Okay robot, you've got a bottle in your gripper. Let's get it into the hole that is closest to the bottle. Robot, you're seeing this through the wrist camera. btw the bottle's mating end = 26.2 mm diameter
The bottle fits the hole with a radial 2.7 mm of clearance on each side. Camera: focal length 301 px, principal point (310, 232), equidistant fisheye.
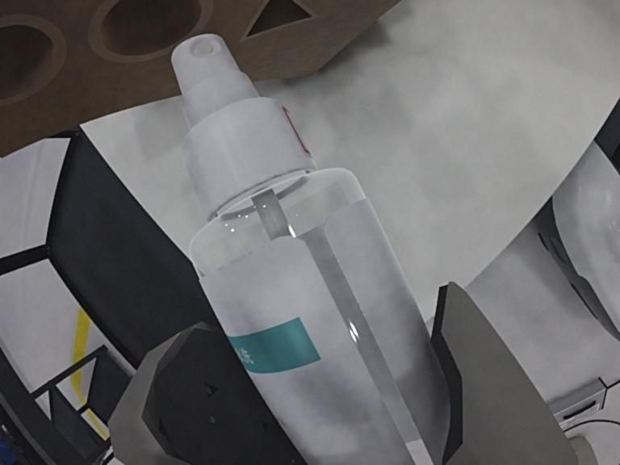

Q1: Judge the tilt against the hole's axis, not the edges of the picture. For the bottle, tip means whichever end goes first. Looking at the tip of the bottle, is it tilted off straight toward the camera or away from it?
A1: Away
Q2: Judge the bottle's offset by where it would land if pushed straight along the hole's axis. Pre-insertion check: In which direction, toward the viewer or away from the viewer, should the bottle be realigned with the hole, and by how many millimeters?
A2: Away from the viewer, 3.8 mm
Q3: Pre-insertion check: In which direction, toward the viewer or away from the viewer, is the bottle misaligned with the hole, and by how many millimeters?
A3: Toward the viewer, 3.8 mm
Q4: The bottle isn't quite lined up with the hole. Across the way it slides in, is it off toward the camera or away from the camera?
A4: toward
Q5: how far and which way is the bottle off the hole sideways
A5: 10.2 mm right
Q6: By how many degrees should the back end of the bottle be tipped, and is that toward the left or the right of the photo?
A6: 3°, toward the left.
